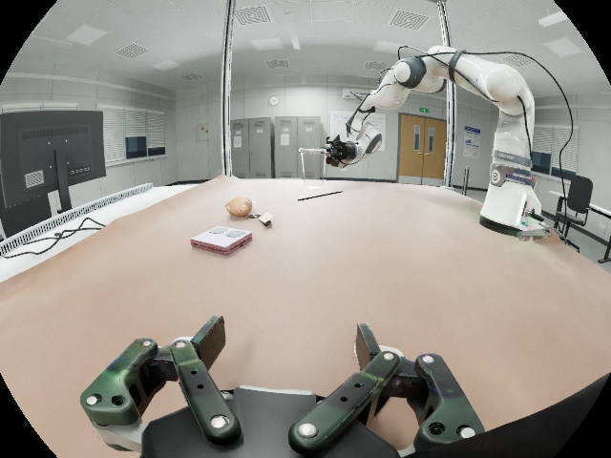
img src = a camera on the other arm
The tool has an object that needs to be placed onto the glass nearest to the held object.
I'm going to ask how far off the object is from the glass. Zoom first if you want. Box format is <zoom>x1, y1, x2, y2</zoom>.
<zoom>260, 120, 360, 220</zoom>
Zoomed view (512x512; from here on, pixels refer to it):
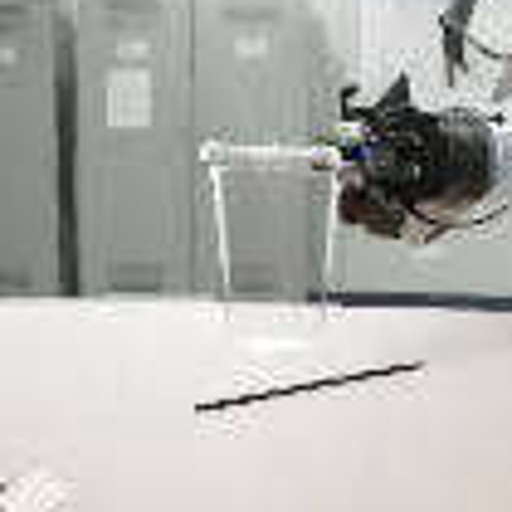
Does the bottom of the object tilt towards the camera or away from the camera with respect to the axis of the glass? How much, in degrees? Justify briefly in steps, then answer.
If it were straight, the object would be seen about 89° from end-on
It's seen about 89° from end-on
Its back end leans 89 - 89 = 0°
Final answer: 0 degrees
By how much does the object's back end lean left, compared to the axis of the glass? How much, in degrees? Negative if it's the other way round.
-1
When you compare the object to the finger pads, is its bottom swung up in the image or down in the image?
Down
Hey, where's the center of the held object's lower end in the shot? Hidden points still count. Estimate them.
(269, 161)
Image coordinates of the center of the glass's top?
(276, 167)
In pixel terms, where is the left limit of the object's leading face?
(201, 159)
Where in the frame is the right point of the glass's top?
(342, 168)
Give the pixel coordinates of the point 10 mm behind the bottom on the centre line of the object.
(270, 147)
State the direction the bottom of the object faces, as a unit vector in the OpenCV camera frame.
[-0.02, 0.94, 0.35]
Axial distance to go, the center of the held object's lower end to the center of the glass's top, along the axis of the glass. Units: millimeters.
Can't tell exactly from this far: about 0 to 20 mm. A closer look would help.
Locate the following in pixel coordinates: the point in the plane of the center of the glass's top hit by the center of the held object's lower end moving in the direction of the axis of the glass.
(269, 167)
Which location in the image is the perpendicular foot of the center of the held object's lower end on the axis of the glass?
(276, 160)
